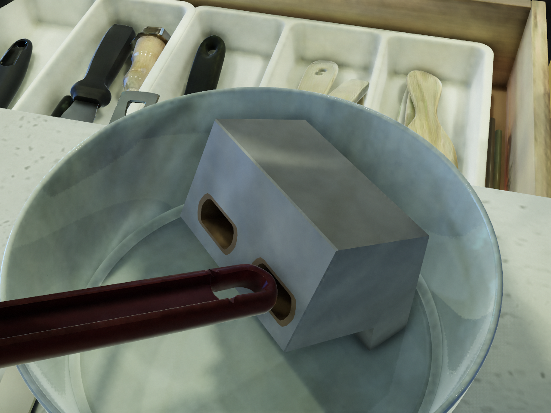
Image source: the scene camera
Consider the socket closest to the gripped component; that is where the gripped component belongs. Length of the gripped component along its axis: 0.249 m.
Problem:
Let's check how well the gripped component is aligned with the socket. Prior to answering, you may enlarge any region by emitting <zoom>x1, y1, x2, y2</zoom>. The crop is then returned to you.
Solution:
<zoom>120, 110, 400, 390</zoom>
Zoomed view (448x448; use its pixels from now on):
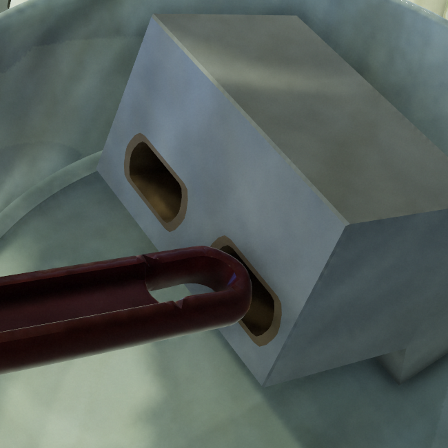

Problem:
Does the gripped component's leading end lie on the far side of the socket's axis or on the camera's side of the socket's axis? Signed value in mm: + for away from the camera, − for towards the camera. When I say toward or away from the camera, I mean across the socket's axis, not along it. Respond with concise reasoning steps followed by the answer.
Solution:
Leading end at x=243, y=279, socket at x=241, y=290
Gap along the axis ≈ 2.6 mm
Pushed straight in, it lands at x=252, y=278
Its miss has a component of 12.7 px towards the camera
Scale that way ≈ 2.89 px/mm
Offset = 12.7 / 2.89 = 4.4 mm
Answer: -4.4

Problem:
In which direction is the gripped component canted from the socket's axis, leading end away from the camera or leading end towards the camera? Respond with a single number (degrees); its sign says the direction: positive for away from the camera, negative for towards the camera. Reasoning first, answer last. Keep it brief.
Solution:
If it were straight, the gripped component would be seen about 51° from end-on
It's seen about 52° from end-on
Its rear end leans 52 - 51 = 1° away from the camera, so its leading end points towards the camera
Answer: -1

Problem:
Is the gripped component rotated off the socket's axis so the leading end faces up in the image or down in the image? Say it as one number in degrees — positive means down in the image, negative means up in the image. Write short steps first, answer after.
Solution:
Leading end at x=243, y=279
50 mm back along its center line: x=37, y=316
If it were straight, that would be at x=40, y=318
The difference has a component of 2.0 px up in the image
At about 5.34 px/mm, that's 2.0 / 5.34 = 0.4 mm
Its rear end leans asin(0.4 / 50) = 0° that way
Answer: 0
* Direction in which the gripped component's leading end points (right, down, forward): [0.77, -0.07, 0.63]
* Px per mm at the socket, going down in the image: 4.5
